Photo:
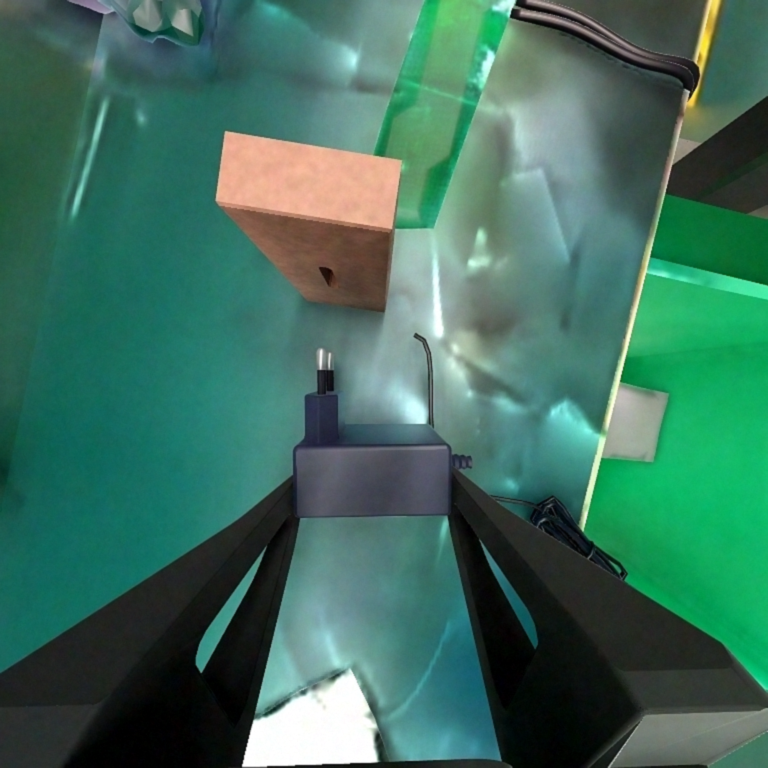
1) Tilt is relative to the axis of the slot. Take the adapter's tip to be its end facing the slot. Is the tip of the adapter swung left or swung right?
It's swung left.
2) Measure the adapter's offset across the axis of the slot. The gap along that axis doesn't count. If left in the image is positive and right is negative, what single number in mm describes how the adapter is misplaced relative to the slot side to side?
-2.5 mm
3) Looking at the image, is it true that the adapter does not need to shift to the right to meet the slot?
Yes
